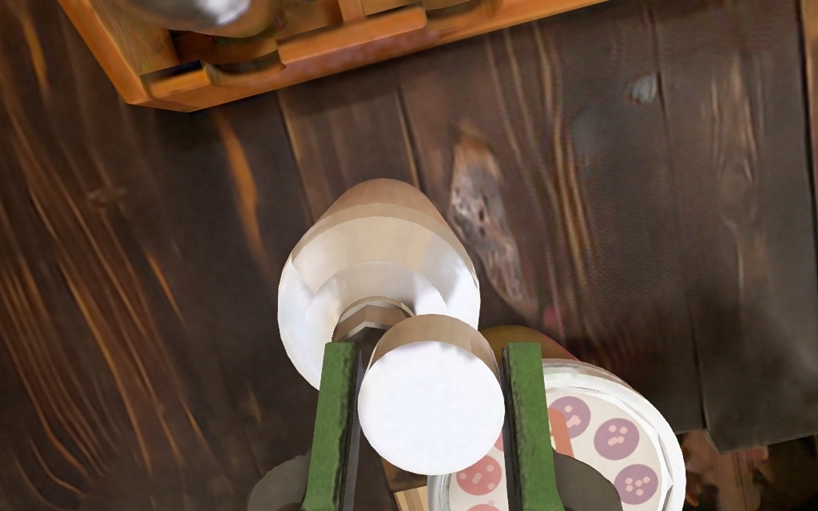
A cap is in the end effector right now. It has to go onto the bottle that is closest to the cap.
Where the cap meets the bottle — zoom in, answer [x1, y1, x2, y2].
[290, 181, 620, 511]
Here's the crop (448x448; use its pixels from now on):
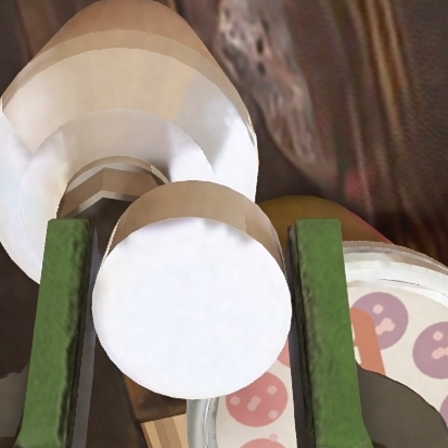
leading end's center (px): (194,262)
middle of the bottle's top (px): (116,252)
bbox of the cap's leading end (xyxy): [108, 180, 282, 341]
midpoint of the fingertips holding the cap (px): (192,250)
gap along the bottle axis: 16.4 mm
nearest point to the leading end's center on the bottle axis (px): (114,285)
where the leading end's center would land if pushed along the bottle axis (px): (188,231)
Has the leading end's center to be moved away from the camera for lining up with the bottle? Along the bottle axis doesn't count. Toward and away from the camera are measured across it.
yes
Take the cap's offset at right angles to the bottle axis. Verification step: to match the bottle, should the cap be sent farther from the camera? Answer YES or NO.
YES
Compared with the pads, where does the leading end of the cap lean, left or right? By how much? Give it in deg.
right, 1°
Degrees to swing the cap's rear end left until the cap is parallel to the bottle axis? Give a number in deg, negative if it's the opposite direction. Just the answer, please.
-6
